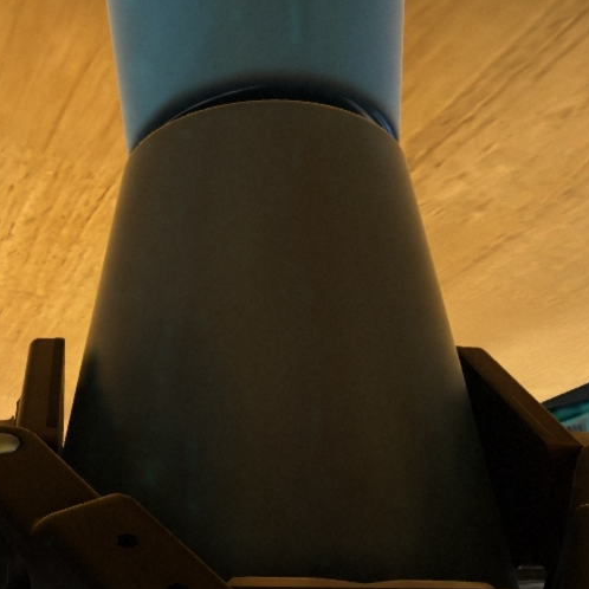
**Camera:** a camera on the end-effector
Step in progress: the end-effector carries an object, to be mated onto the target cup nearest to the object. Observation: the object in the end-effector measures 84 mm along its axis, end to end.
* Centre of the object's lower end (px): (260, 174)
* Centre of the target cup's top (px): (261, 176)
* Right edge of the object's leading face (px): (404, 167)
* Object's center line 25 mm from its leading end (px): (261, 289)
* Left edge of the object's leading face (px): (125, 180)
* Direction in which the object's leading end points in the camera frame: [0.06, -0.93, 0.37]
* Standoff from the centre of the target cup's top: 3.9 mm
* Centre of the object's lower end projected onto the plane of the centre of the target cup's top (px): (259, 158)
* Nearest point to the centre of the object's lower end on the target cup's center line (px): (262, 191)
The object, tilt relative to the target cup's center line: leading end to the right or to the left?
Right
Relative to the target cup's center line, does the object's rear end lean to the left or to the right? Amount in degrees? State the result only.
2° left
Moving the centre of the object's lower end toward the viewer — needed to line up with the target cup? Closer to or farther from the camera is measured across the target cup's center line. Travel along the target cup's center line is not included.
No
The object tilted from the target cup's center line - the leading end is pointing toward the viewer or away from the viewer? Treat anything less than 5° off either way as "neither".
Toward
